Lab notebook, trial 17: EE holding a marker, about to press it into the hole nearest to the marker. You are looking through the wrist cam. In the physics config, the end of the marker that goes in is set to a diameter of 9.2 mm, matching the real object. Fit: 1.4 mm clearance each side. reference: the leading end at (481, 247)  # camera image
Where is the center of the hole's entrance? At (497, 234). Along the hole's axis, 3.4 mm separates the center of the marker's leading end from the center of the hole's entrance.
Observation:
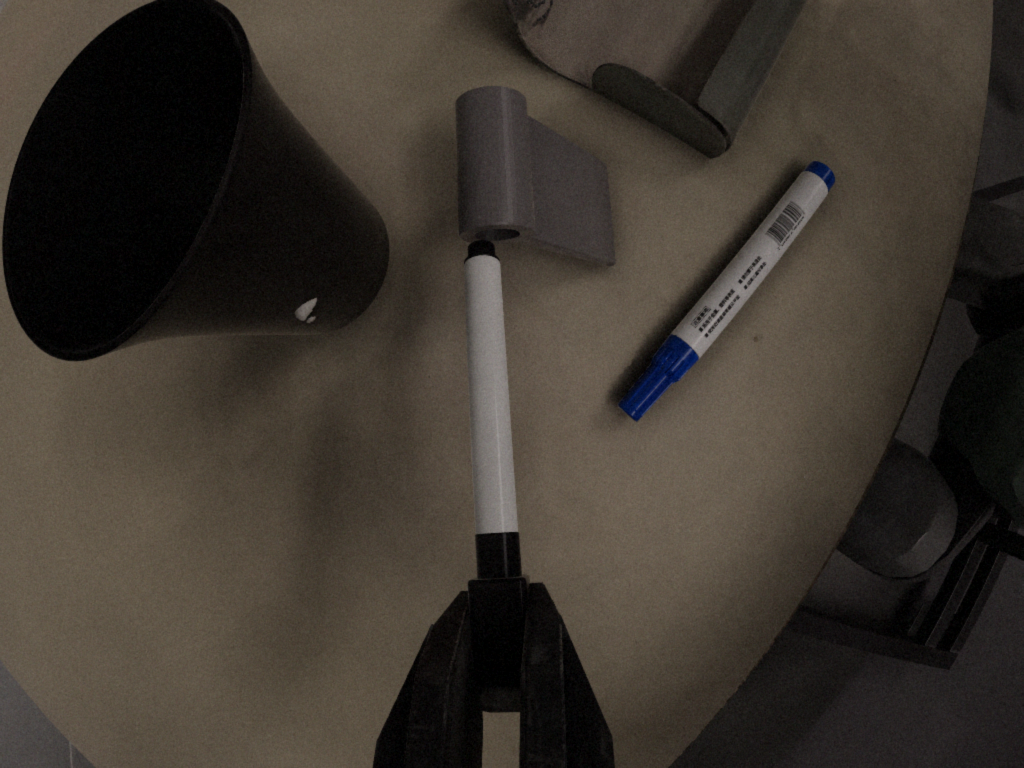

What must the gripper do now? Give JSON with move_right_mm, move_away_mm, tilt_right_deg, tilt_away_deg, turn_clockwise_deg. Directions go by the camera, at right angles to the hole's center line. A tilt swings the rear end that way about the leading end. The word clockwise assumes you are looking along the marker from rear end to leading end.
{"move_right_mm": 4.3, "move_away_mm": 1.1, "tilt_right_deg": 0, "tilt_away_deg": 20, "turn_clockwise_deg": 0}
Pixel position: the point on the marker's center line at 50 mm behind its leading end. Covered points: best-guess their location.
(491, 437)
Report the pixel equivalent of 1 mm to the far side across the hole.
1.0
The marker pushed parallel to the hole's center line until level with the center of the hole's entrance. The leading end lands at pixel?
(480, 234)
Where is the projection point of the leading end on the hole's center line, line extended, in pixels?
(497, 247)
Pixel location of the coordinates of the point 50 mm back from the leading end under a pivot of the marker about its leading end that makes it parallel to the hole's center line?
(491, 439)
